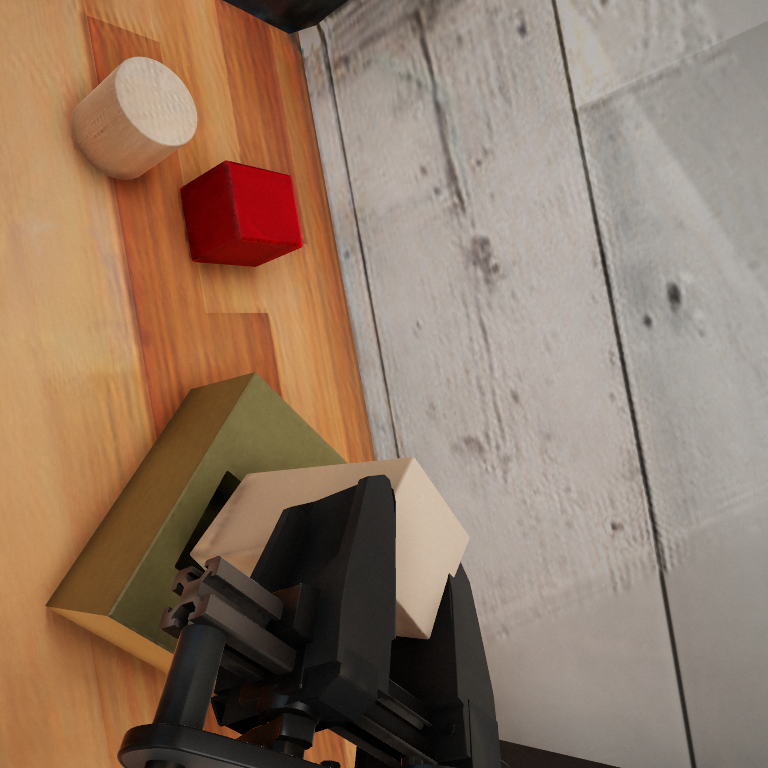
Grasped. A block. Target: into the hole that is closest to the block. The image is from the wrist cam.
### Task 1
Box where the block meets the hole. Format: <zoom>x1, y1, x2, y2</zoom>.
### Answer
<zoom>100, 300, 560, 760</zoom>
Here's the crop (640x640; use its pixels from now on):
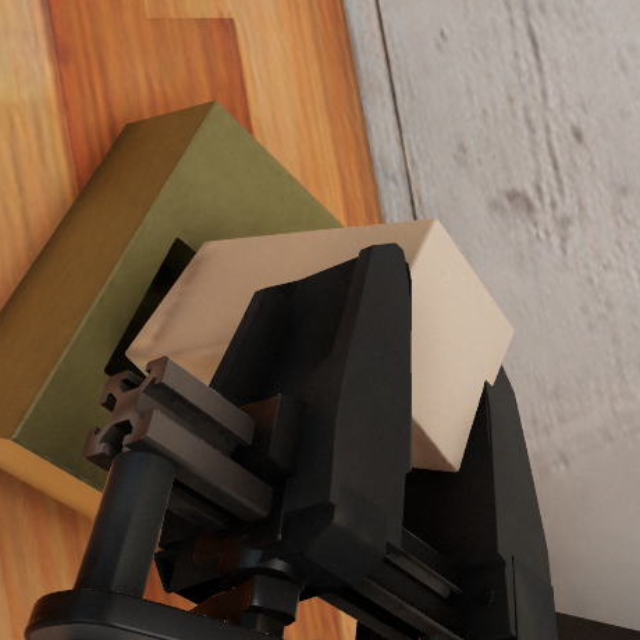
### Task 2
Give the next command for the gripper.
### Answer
Turn the block 9° anticlockwise, as seen from its tail end. Then push it straight in.
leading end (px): [208, 341]
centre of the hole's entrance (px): [194, 340]
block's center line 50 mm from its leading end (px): [386, 340]
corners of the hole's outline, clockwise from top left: [177, 236], [272, 316], [212, 445], [100, 370]
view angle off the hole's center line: 37°
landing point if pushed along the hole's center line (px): [194, 341]
